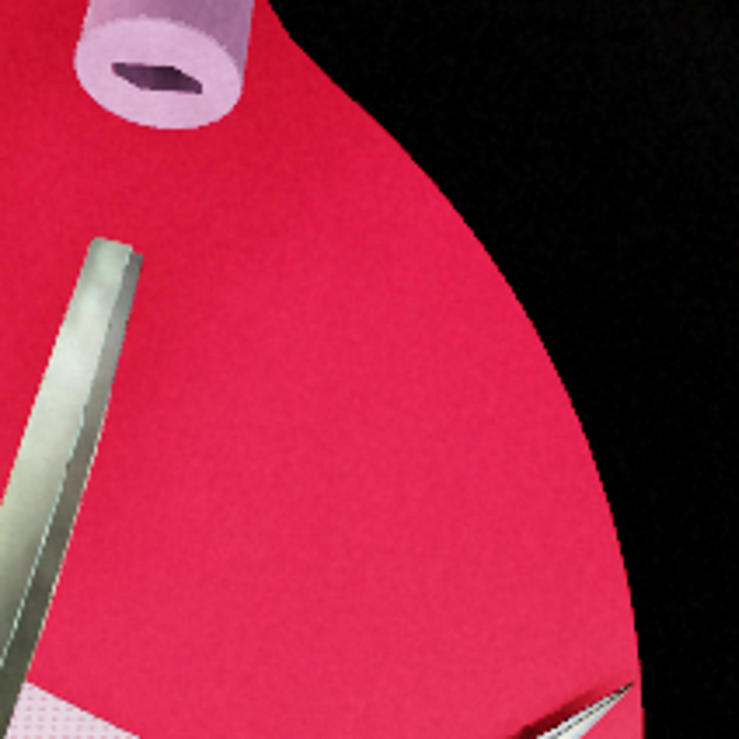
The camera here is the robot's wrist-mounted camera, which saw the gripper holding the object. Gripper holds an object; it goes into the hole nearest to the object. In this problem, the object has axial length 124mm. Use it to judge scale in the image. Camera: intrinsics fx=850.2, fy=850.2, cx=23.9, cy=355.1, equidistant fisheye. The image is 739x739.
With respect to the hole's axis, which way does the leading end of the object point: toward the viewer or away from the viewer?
toward
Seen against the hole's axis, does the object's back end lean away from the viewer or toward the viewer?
away
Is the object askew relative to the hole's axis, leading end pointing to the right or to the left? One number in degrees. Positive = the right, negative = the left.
3.5
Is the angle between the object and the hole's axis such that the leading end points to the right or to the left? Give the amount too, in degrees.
3.5° right
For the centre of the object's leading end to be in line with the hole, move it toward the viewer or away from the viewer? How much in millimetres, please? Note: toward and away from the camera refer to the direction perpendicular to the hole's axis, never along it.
5.0 mm toward
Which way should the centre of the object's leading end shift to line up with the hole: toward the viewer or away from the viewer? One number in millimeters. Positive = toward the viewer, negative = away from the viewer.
5.0
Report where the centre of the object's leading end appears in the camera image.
(119, 244)
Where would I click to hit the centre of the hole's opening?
(157, 78)
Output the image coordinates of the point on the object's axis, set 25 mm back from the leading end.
(62, 433)
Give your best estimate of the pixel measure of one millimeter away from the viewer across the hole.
4.6
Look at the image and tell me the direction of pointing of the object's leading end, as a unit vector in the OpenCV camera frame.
[0.29, -0.95, 0.07]
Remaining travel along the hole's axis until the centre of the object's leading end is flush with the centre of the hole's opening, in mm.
23.7 mm
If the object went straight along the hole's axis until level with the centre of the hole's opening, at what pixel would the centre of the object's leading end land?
(151, 99)
